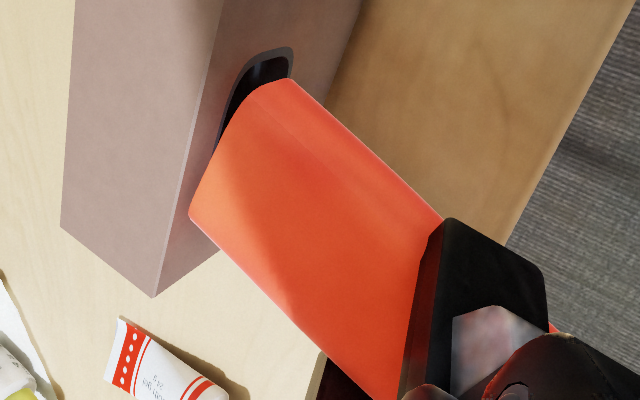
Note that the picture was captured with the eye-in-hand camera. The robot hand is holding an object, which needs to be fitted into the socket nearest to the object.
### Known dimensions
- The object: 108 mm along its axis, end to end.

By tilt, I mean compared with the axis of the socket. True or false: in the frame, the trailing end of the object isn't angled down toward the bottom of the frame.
False

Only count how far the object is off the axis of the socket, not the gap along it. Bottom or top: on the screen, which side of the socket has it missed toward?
bottom

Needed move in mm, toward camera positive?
-8 mm

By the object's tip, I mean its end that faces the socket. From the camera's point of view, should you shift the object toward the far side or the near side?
The far side

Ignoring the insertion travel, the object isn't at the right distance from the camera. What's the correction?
Move it farther from the camera.

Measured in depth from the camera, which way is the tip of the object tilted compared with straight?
Toward the camera

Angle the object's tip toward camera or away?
away

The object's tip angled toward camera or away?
toward
